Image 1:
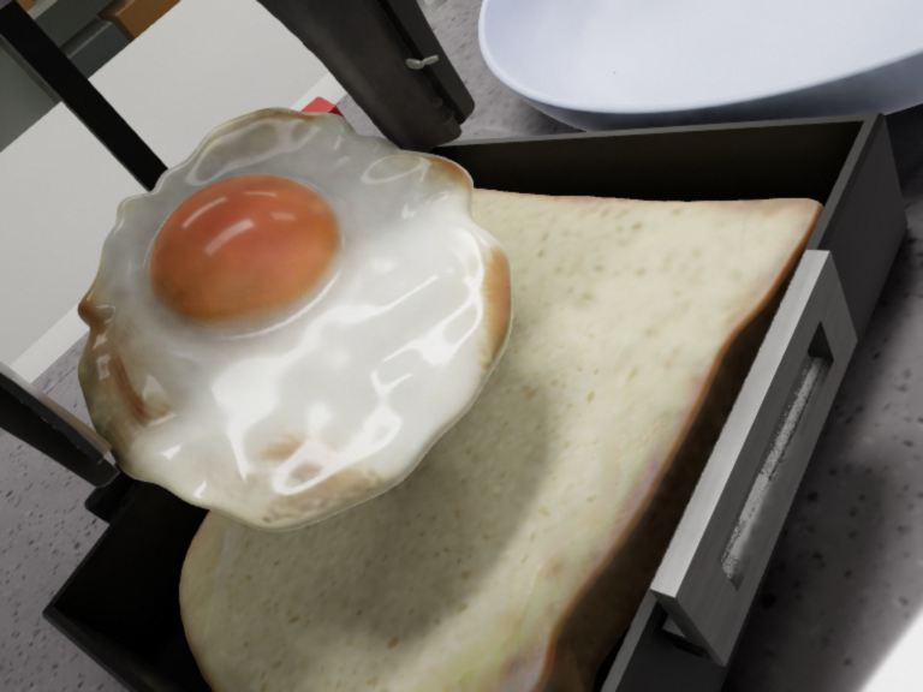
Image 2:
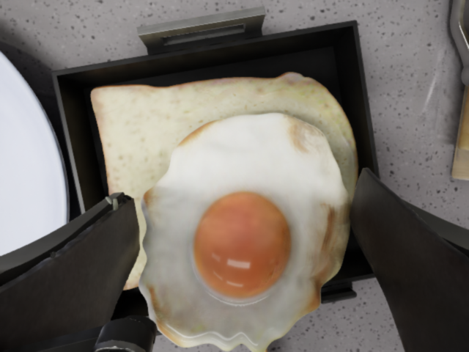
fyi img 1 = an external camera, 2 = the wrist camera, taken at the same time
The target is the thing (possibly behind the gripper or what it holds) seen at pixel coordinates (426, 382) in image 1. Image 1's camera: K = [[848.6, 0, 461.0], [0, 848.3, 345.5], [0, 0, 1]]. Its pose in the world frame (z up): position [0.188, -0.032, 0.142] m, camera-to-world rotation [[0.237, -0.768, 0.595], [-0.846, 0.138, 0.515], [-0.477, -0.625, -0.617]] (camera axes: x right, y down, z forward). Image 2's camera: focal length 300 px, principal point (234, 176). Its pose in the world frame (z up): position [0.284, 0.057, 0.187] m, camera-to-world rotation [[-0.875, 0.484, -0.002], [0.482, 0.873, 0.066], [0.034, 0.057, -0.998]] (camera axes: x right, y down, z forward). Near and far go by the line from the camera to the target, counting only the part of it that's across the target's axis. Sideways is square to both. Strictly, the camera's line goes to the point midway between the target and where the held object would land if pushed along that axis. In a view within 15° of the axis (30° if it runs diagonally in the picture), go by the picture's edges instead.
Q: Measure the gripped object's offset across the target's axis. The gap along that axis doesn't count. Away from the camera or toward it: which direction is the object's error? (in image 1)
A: Away from the camera.

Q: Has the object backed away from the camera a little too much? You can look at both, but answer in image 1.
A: Yes

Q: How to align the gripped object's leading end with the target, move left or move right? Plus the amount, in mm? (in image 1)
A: Right, 10.5 mm

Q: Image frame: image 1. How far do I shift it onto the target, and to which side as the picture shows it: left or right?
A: 10.5 mm to the right

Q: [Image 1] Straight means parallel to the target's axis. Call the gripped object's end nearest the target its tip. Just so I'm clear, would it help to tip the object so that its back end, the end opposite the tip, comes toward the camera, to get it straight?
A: No

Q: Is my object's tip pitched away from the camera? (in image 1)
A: Yes.
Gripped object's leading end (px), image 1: (282, 297)
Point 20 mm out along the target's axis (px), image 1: (374, 321)
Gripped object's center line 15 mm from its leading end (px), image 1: (256, 245)
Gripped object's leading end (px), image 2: (245, 222)
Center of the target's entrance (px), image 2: (229, 176)
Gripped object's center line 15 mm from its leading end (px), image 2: (242, 218)
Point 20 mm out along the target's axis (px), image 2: (229, 179)
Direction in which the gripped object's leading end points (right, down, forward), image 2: [0.11, 0.26, 0.96]
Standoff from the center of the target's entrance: 28.2 mm
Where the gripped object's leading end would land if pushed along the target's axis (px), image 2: (241, 211)
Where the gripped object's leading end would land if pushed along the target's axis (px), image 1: (359, 381)

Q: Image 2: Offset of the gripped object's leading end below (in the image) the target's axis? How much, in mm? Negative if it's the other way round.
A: 18.1

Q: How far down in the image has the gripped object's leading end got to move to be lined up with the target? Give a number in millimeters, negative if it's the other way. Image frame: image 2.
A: -18.1
